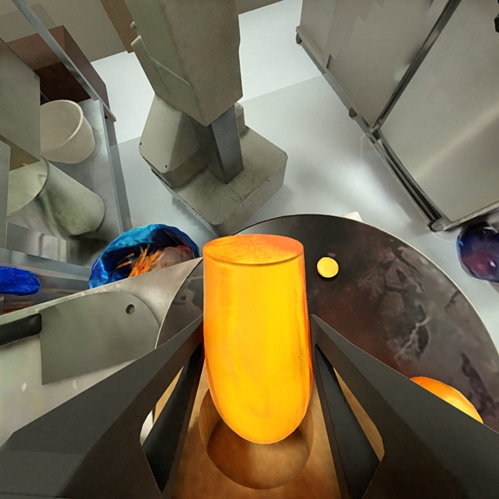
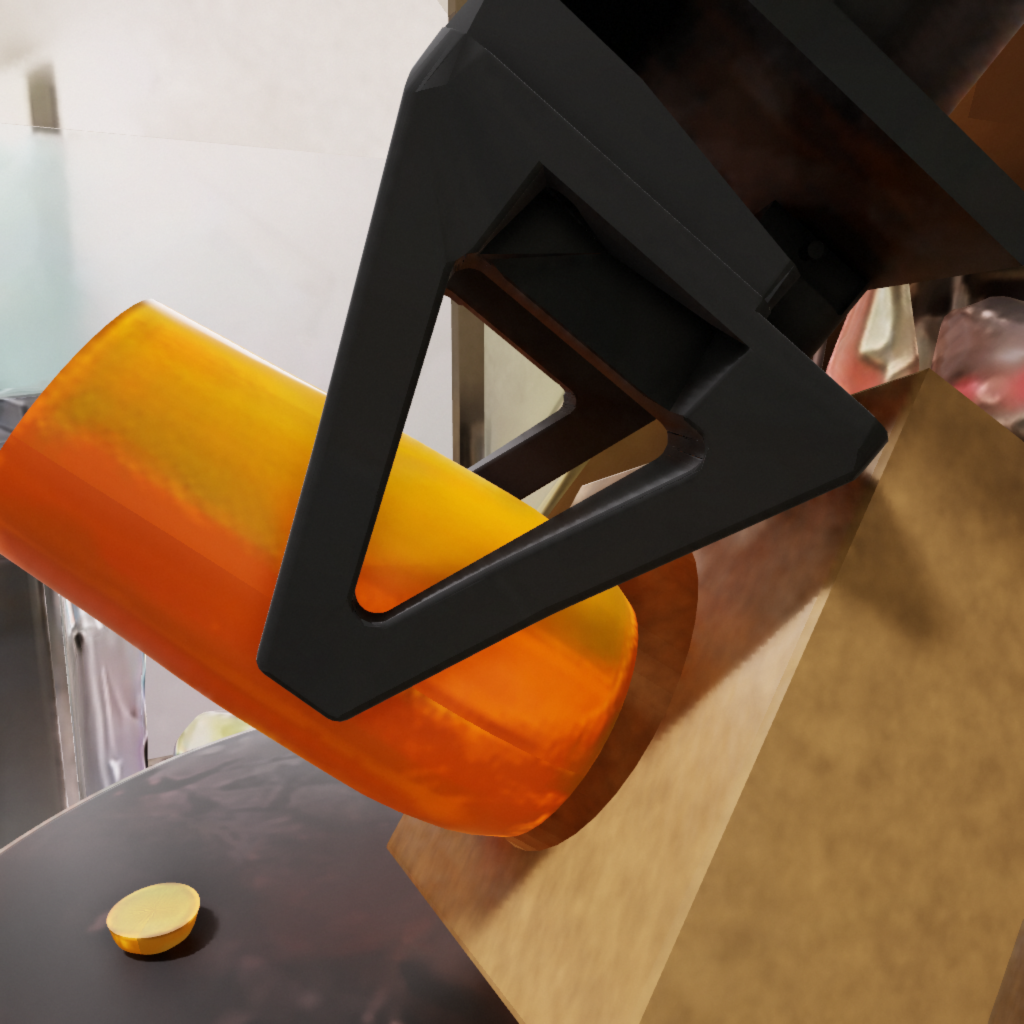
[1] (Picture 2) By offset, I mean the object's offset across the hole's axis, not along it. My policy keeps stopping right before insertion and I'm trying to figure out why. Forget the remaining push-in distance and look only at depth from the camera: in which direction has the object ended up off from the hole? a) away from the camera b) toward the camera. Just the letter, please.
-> a
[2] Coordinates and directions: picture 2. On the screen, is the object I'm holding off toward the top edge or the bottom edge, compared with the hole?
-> bottom
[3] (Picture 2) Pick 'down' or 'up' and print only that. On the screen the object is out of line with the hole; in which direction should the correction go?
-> up
